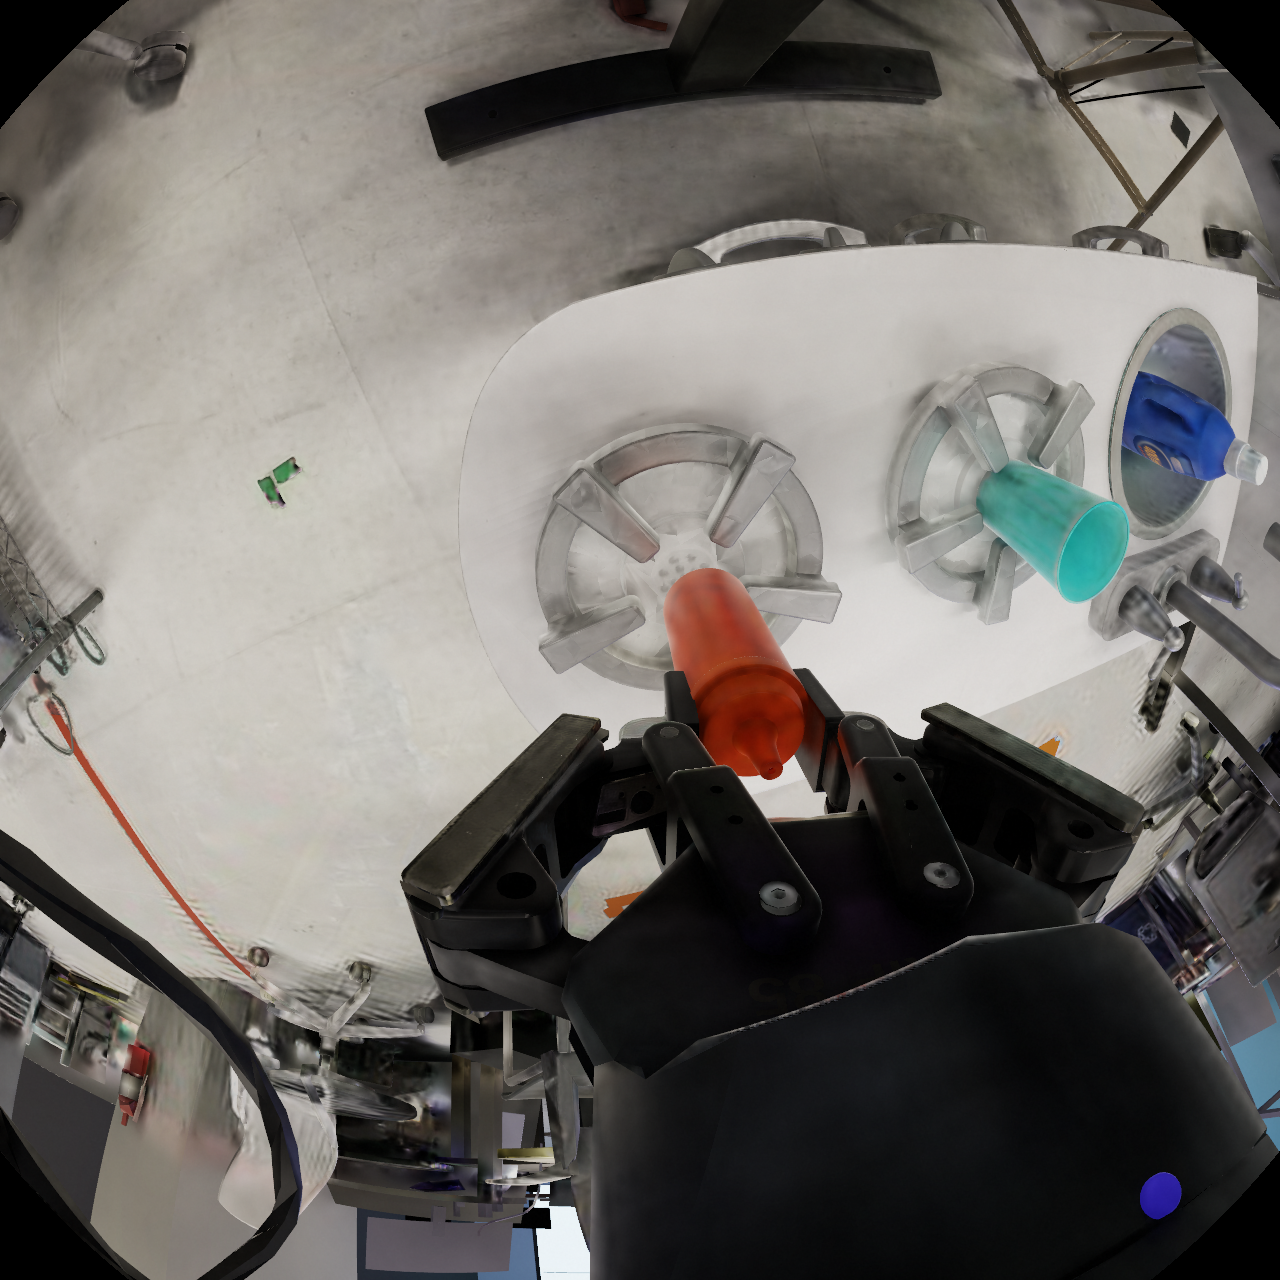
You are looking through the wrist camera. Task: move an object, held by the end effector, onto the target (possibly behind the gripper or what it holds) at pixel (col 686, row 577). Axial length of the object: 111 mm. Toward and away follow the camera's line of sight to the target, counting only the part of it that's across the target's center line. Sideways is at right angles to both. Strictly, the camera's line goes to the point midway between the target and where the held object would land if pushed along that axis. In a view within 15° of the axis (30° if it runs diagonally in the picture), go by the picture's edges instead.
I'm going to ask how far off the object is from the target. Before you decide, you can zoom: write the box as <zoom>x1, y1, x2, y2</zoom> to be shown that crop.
<zoom>540, 440, 1030, 930</zoom>
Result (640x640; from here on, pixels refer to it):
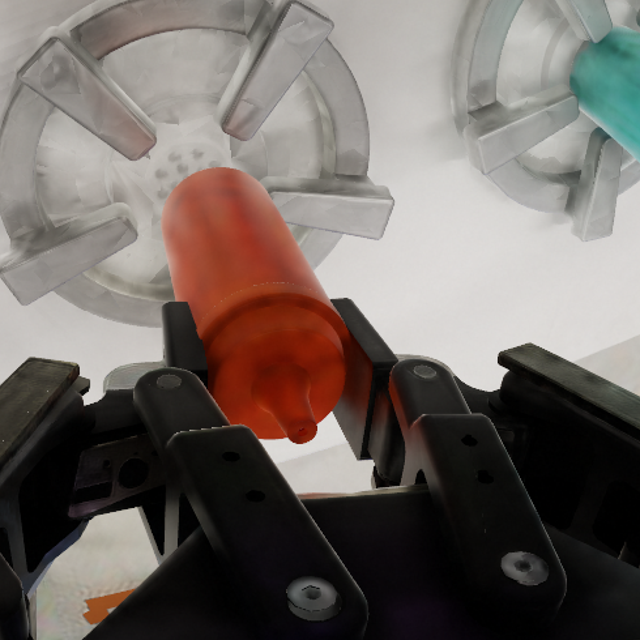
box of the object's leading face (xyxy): [161, 166, 273, 273]
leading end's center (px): (217, 221)

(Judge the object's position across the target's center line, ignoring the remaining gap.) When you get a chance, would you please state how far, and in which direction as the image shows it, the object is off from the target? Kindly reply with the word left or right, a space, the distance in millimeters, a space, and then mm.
right 2.9 mm

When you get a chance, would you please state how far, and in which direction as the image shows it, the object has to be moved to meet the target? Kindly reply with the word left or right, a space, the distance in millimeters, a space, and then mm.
left 2.9 mm

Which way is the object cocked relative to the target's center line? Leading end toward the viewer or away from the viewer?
away

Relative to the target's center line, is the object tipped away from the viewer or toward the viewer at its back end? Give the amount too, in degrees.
toward, 12.8°
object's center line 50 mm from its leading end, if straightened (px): (258, 320)

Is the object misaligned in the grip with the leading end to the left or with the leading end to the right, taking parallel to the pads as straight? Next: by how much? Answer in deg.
left, 0.9°
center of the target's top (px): (190, 179)
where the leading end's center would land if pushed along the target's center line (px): (202, 185)
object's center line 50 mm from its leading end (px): (244, 286)

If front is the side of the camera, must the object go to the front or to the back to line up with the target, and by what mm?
To the front, 3.9 mm.
